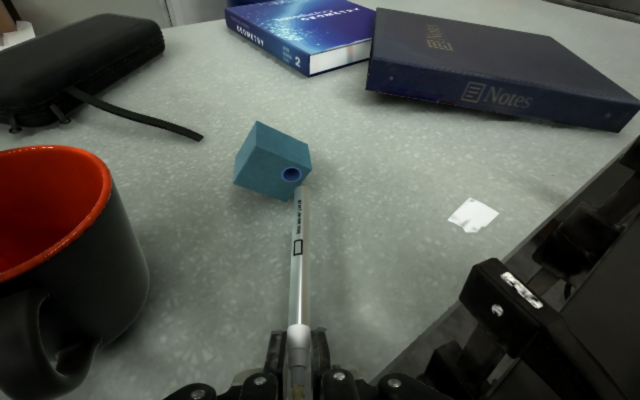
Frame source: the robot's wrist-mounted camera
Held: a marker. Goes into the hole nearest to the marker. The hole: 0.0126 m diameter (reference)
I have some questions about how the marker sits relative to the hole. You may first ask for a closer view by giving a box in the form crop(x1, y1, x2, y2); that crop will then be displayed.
crop(250, 130, 360, 240)
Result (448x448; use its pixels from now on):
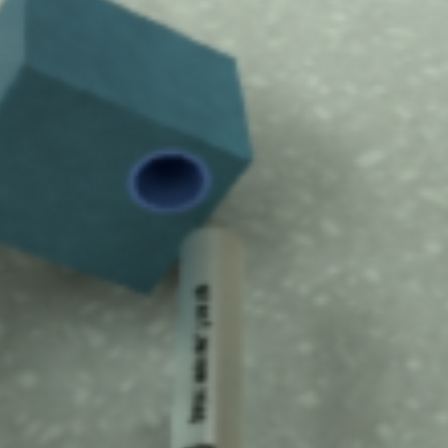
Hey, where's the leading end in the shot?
(212, 246)
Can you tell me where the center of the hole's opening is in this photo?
(169, 182)
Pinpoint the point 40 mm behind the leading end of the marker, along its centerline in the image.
(208, 426)
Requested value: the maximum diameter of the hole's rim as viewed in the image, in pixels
69 px
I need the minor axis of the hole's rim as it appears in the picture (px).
52 px
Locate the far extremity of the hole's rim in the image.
(172, 207)
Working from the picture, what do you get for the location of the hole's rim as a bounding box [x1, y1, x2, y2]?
[134, 155, 203, 207]
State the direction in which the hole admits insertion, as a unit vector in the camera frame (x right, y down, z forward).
[-0.13, -0.70, 0.70]
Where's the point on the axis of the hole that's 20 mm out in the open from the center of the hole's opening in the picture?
(177, 256)
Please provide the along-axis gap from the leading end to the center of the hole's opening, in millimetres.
20.6 mm
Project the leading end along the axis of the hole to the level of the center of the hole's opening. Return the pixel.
(202, 169)
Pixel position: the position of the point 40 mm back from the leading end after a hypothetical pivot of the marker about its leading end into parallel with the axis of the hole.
(236, 427)
